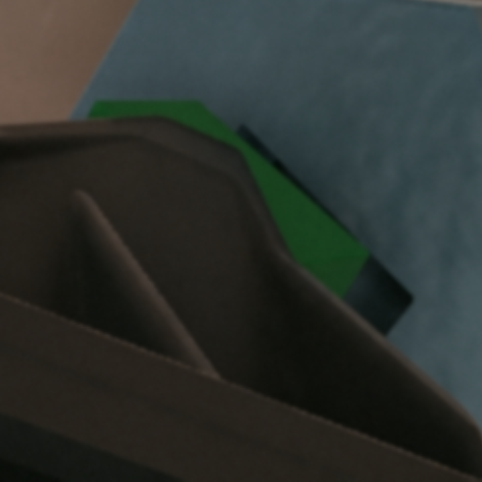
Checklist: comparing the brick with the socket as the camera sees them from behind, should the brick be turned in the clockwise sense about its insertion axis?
Yes

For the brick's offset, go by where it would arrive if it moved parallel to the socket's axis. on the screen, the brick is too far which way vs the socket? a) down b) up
b

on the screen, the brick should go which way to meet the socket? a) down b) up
a

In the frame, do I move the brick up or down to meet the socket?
down
